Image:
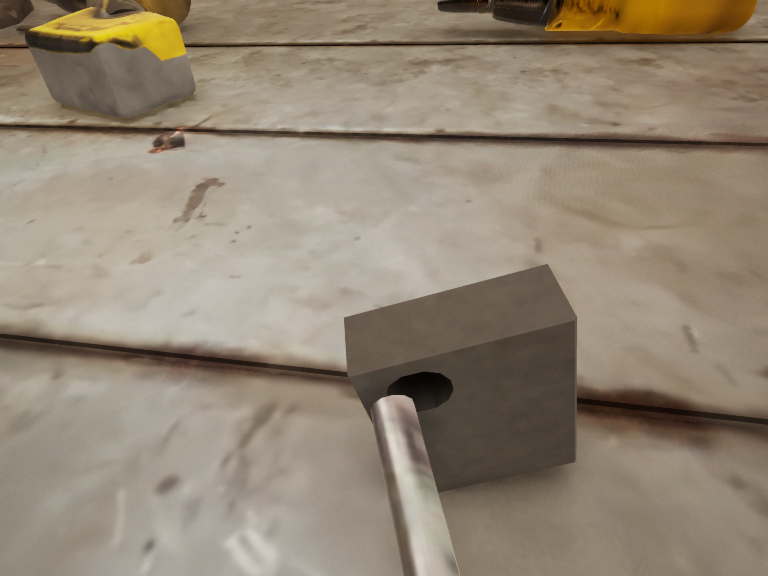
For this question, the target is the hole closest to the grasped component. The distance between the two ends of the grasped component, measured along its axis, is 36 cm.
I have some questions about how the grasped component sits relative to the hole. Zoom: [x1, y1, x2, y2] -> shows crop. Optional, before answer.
[280, 340, 480, 540]
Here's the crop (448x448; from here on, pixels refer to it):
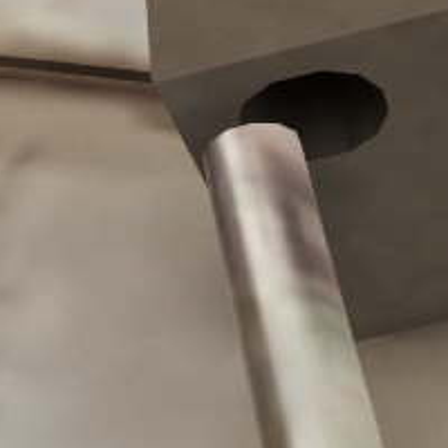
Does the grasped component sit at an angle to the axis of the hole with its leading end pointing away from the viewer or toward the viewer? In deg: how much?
toward, 4.0 degrees
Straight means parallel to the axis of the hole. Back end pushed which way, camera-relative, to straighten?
Toward the camera.
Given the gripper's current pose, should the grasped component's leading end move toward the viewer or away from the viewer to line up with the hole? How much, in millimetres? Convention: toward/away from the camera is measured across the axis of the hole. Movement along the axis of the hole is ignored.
away, 4.2 mm
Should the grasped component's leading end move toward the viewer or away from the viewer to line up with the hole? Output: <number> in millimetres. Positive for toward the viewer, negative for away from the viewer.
-4.2
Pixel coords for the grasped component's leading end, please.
(252, 148)
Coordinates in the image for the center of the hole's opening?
(312, 118)
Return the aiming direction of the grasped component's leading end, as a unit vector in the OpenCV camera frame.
[-0.12, -0.71, 0.69]
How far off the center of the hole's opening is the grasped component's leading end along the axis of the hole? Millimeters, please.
5.3 mm
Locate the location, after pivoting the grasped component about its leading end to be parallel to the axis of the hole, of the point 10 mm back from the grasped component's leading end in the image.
(265, 244)
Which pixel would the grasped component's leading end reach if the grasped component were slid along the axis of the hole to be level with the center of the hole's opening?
(245, 103)
